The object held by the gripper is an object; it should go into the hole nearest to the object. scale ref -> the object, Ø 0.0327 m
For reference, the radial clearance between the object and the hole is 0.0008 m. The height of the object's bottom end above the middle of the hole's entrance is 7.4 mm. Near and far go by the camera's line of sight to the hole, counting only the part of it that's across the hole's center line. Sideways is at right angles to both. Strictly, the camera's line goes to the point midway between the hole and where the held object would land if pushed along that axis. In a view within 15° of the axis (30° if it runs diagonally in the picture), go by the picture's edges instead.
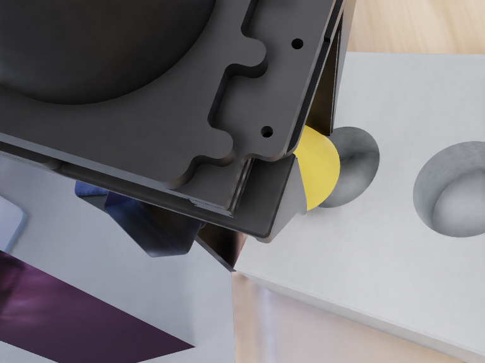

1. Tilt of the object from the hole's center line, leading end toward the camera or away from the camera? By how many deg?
10° away

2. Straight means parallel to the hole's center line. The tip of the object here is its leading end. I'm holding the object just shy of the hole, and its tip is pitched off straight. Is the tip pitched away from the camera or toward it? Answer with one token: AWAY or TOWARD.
AWAY
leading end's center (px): [298, 171]
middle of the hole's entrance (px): [336, 166]
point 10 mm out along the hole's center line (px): [324, 153]
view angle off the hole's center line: 39°
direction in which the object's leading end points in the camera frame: [0.45, 0.33, 0.83]
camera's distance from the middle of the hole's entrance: 23.1 cm
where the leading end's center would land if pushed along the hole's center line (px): [307, 180]
